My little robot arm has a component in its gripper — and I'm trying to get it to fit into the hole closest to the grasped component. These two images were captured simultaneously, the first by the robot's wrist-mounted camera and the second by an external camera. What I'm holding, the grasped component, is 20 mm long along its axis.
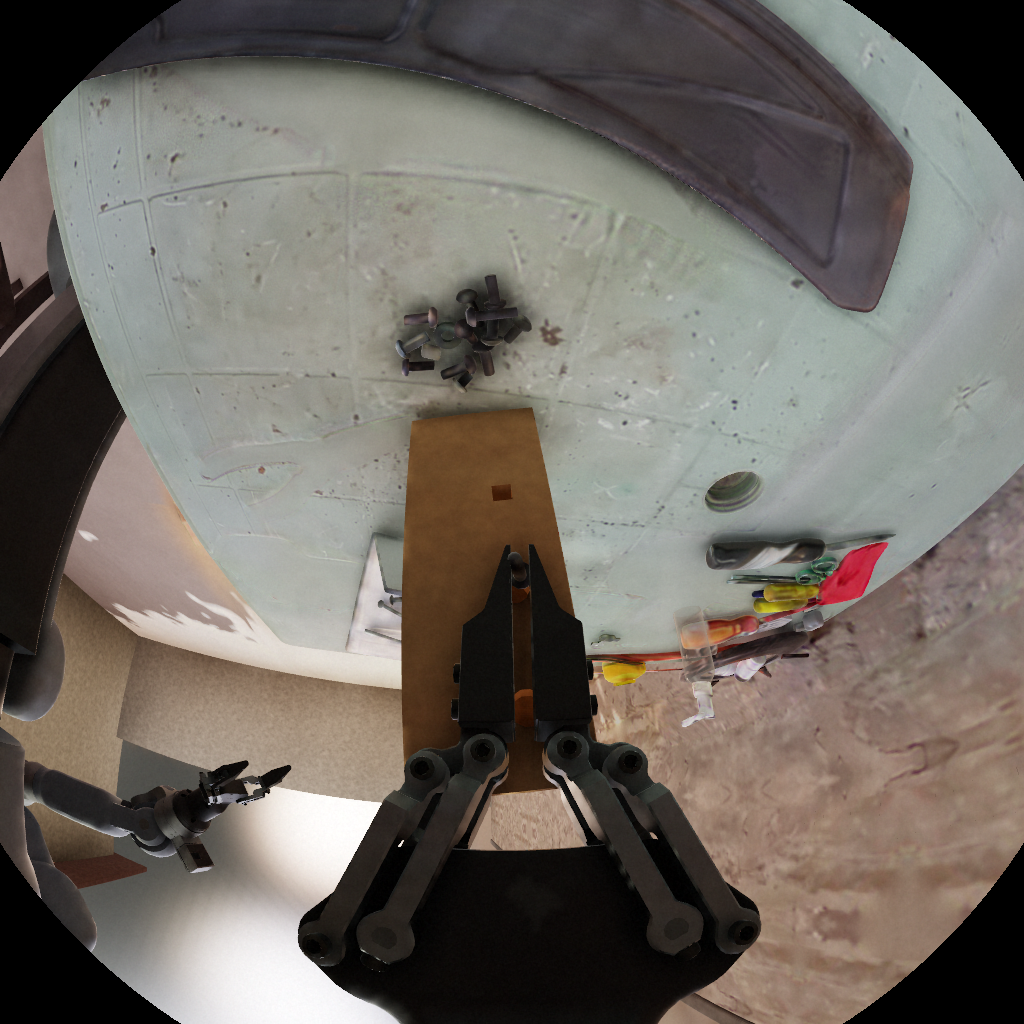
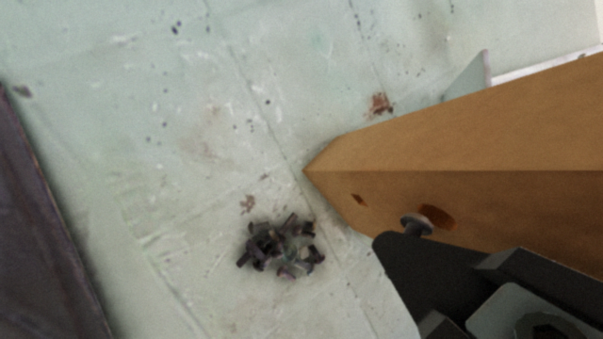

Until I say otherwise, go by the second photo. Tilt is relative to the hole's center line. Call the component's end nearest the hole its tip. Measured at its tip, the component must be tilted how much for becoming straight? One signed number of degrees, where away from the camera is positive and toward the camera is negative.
-9°
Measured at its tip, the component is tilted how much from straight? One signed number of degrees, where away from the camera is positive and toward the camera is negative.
+9°
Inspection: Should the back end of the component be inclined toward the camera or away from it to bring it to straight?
The back end should be inclined 9° away from the camera.
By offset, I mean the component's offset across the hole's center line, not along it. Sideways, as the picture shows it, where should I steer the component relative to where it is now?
Further right
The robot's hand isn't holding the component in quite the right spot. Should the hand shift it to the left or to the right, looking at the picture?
It should shift it to the right.
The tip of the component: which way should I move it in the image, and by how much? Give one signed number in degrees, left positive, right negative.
-10°
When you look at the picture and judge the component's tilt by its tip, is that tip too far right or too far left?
The tip is too far left.
